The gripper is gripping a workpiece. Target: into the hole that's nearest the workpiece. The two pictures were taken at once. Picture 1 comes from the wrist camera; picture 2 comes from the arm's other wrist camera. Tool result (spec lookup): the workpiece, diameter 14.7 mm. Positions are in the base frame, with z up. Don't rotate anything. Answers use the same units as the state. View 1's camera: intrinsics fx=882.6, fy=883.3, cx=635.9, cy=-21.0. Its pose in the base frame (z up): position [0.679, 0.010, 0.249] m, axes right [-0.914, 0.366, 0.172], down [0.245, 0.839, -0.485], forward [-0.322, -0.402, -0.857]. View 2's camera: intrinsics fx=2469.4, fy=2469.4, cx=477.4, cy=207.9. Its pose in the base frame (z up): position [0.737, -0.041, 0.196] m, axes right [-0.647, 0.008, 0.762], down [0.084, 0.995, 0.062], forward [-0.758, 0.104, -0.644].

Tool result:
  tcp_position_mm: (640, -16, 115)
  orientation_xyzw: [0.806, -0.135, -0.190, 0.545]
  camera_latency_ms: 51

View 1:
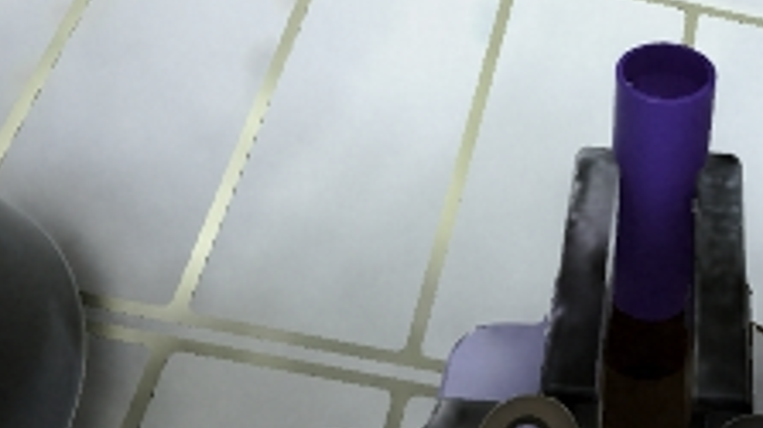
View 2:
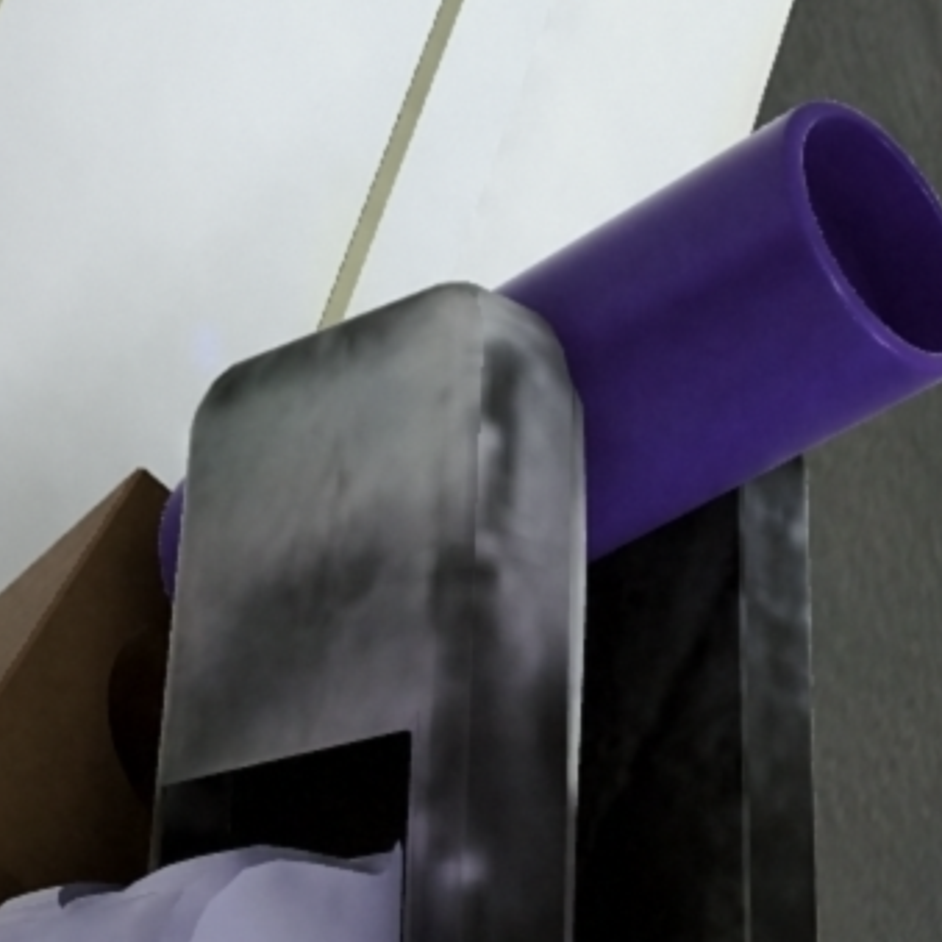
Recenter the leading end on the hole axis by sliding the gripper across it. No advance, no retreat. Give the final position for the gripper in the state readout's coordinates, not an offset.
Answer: (644, -11, 120)
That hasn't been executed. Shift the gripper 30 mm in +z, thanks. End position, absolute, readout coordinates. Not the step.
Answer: (640, -16, 145)
